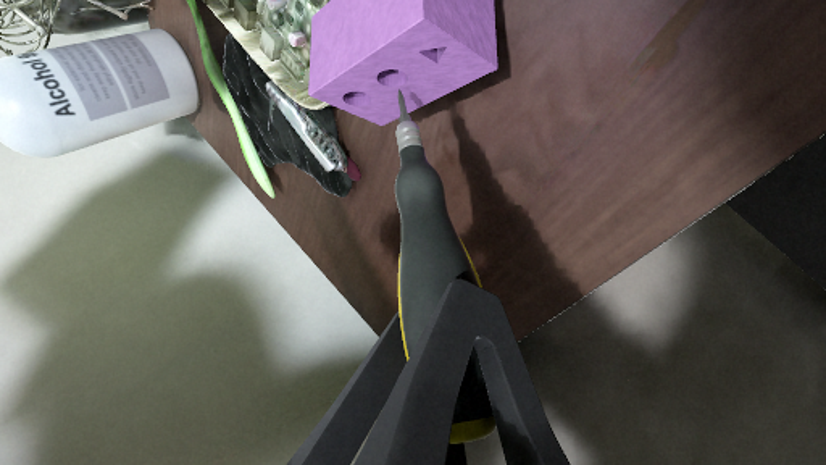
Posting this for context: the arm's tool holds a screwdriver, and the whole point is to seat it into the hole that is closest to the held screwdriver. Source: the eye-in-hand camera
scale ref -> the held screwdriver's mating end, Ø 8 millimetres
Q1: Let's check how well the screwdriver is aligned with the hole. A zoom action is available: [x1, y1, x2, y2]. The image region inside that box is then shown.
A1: [310, 40, 480, 210]
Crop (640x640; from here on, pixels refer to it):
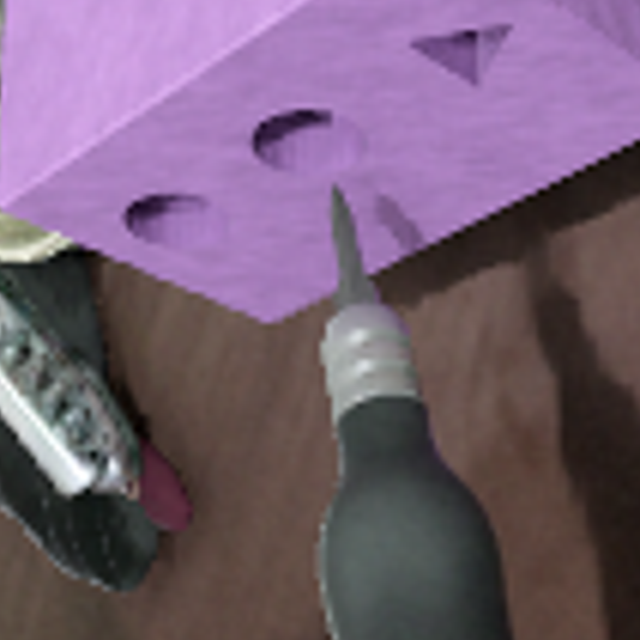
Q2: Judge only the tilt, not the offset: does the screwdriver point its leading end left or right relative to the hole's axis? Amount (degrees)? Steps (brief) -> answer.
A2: Leading end at (335, 186)
30 mm back along its center line: (392, 473)
If it were straight, that would be at (336, 505)
The difference has a component of 54.0 px right
At about 11.86 px/mm, that's 54.0 / 11.86 = 4.6 mm
Its tail end leans asin(4.6 / 30) = 9° that way, so its leading end points left
Answer: Left, 9 deg
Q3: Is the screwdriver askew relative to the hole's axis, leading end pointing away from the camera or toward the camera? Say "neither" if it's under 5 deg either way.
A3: Away
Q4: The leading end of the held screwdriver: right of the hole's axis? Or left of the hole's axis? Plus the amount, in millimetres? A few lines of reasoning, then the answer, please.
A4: Leading end at (335, 186), hole at (309, 143)
Gap along the axis ≈ 4.6 mm
Pushed straight in, it lands at (335, 139)
Its miss has a component of 26.2 px right
Scale that way ≈ 11.06 px/mm
Offset = 26.2 / 11.06 = 2.4 mm
Answer: Right, 2.4 mm
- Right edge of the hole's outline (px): (368, 144)
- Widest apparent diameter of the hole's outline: 117 px
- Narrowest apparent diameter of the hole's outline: 65 px
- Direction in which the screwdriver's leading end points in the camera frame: [-0.17, -0.90, 0.39]
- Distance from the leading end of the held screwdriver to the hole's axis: 2.5 mm
